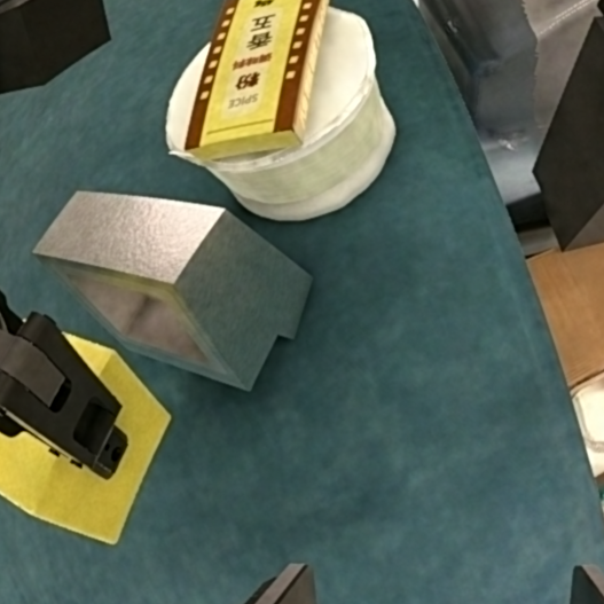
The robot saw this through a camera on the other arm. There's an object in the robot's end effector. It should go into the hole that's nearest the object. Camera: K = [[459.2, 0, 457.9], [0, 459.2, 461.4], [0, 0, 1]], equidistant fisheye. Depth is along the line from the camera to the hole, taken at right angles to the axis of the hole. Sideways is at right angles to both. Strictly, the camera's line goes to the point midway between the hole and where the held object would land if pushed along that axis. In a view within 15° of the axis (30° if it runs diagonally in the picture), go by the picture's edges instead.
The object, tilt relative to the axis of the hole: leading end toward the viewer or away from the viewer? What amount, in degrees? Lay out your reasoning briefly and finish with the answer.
If it were straight, the object would be seen about 82° from end-on
It's seen about 79° from end-on
Its back end leans 82 - 79 = 3° toward the viewer, so its leading end points away from the viewer
Answer: Away, 3 deg

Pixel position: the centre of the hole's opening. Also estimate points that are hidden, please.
[139, 320]

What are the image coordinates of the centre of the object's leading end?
[98, 367]

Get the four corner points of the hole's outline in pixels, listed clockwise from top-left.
[62, 272], [161, 297], [216, 367], [125, 337]

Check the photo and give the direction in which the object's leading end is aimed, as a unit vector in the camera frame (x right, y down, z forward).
[0.29, -0.89, 0.35]

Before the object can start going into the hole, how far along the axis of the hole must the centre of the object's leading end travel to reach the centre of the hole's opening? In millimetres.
32.9 mm

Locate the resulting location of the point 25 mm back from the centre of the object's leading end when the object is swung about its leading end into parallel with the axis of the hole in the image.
[76, 414]

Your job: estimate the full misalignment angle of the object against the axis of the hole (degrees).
5 deg
